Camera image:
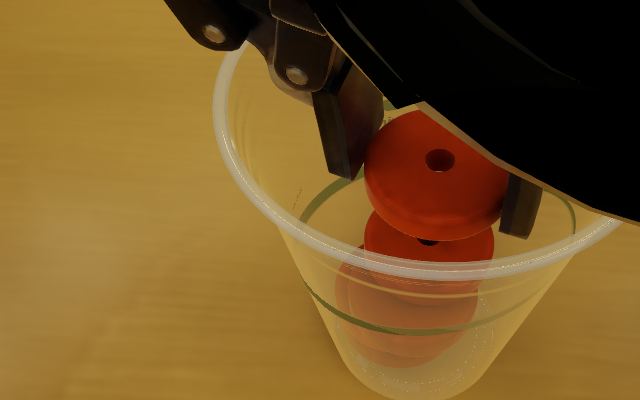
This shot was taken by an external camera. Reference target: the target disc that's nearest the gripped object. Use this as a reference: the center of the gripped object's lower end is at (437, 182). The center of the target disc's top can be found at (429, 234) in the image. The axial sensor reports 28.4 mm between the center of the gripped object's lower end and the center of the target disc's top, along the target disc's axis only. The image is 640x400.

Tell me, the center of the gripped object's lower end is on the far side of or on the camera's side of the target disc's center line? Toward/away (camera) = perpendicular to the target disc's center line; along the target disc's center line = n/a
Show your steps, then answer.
Bottom at (437, 182), target disc at (429, 234)
Gap along the axis ≈ 28.4 mm
Pushed straight on, it lands at (430, 244)
Its miss has a component of 9.1 px towards the camera
Scale that way ≈ 2.83 px/mm
Offset = 9.1 / 2.83 = 3.2 mm
Final answer: camera's side

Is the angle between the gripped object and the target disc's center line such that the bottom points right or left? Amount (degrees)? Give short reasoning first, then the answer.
Bottom at (437, 182)
10 mm back along its center line: (440, 157)
If it were straight, that would be at (440, 157)
The difference has a component of 0.3 px left
At about 4.07 px/mm, that's 0.3 / 4.07 = 0.1 mm
Its tail end leans asin(0.1 / 10) = 1° that way, so its bottom points right
Final answer: right, 1°

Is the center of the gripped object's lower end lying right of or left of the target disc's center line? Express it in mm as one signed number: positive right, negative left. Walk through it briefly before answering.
Bottom at (437, 182), target disc at (429, 234)
Gap along the axis ≈ 28.4 mm
Pushed straight on, it lands at (430, 244)
Its miss has a component of 2.8 px right
Scale that way ≈ 3.48 px/mm
Offset = 2.8 / 3.48 = 0.8 mm
Final answer: 0.8

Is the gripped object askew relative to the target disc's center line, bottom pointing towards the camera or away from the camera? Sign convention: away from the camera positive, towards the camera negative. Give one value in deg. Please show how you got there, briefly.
If it were straight, the gripped object would be seen about 39° from end-on
It's seen about 38° from end-on
Its tail end leans 39 - 38 = 1° towards the camera, so its bottom points away from the camera
Final answer: 1
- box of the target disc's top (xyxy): [364, 184, 494, 290]
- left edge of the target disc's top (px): (365, 227)
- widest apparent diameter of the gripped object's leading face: 148 px
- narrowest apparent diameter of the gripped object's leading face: 115 px
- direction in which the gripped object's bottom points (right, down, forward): [0.06, 0.60, 0.80]
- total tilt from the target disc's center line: 1°
